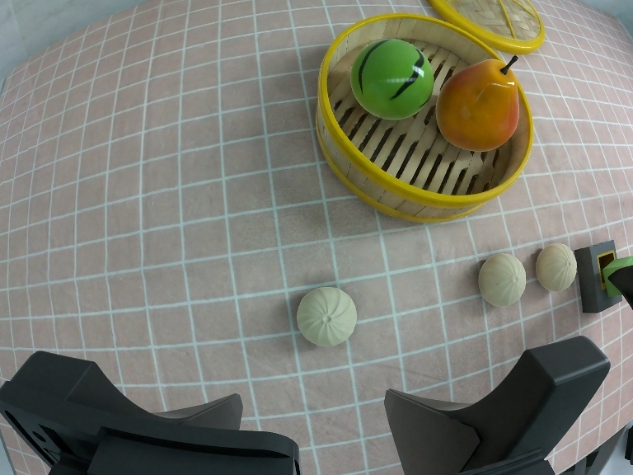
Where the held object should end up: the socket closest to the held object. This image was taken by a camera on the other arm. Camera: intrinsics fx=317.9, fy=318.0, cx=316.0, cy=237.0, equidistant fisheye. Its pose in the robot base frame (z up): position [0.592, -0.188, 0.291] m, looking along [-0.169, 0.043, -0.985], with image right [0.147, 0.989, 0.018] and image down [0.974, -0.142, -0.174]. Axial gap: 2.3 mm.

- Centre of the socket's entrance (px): (608, 269)
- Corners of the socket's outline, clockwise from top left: (598, 257), (613, 252), (617, 280), (602, 287)
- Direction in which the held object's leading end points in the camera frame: [-0.07, 0.18, 0.98]
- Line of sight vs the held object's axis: 57 degrees
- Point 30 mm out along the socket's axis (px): (626, 266)
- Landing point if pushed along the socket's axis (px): (610, 277)
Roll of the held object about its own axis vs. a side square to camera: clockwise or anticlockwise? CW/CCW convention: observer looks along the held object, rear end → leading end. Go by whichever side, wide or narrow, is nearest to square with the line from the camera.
Anticlockwise
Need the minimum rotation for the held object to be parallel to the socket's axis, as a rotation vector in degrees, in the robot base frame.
[3, 0, 0]
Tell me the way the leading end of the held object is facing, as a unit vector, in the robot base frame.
[0.00, -0.06, -1.00]
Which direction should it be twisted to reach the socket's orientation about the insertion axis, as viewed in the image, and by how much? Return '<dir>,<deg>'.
clockwise,11
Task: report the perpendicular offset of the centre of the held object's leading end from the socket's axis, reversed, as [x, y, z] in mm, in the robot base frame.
[-10.8, -1.5, 0.0]
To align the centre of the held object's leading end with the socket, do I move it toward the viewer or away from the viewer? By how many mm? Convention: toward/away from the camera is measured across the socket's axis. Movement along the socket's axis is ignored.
Unclear from this view: probably between 6.0 mm toward and 5.0 mm away. A closer look or another angle would help.
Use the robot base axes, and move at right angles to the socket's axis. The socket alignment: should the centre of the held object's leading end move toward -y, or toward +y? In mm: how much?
Hard to tell from this view: probably between 4.0 mm -y and 6.0 mm +y. A closer look or another angle would help.
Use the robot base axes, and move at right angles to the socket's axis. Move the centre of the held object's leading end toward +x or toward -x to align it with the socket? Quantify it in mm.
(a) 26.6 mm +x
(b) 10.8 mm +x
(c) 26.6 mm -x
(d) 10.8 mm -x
d
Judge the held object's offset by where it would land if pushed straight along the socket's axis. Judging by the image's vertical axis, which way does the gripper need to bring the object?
Up
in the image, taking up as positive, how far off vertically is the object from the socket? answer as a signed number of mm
-10.5 mm
